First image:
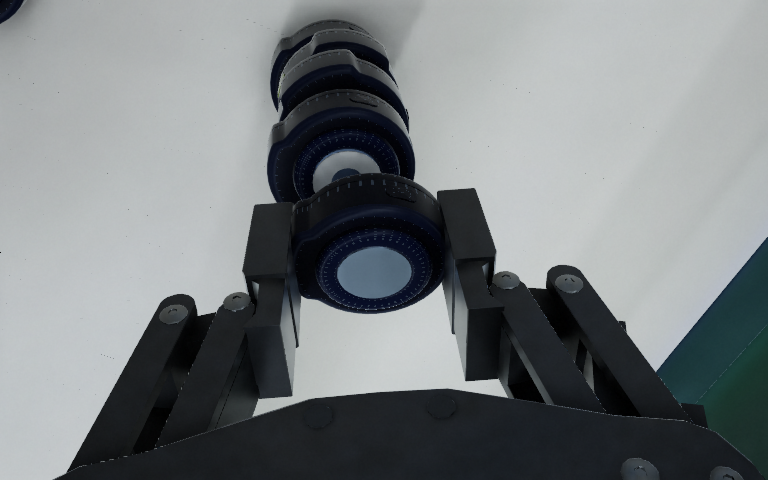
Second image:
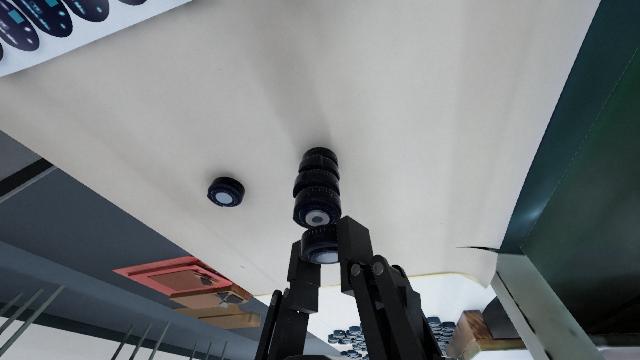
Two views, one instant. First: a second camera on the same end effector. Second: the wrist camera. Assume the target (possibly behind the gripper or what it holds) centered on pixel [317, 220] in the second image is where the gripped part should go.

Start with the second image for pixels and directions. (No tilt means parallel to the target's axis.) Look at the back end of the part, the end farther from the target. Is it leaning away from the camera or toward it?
Away
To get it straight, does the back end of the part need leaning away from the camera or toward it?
Toward the camera
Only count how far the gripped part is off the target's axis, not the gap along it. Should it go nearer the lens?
Yes
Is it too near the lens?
No
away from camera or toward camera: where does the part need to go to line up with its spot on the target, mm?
toward camera, 1.7 mm
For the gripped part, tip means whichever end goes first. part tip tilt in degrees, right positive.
-4
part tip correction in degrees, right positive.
4
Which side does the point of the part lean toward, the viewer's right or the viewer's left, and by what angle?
The viewer's left, 4°
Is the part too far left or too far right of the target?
right
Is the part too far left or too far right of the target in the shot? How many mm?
Right, 5.4 mm
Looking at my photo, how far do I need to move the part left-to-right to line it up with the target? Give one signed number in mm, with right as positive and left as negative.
-5.4 mm
